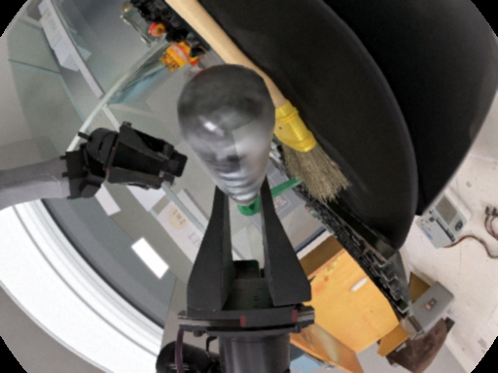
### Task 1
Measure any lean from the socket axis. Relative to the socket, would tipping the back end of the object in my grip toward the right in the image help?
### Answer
No

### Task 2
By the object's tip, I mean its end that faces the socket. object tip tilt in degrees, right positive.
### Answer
-11

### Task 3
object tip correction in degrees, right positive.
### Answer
11

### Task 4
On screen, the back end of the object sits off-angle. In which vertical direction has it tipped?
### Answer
Up

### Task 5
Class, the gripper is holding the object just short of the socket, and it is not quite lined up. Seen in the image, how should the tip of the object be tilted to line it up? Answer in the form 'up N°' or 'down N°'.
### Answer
up 9°

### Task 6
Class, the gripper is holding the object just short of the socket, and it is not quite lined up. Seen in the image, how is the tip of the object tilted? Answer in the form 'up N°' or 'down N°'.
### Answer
down 9°
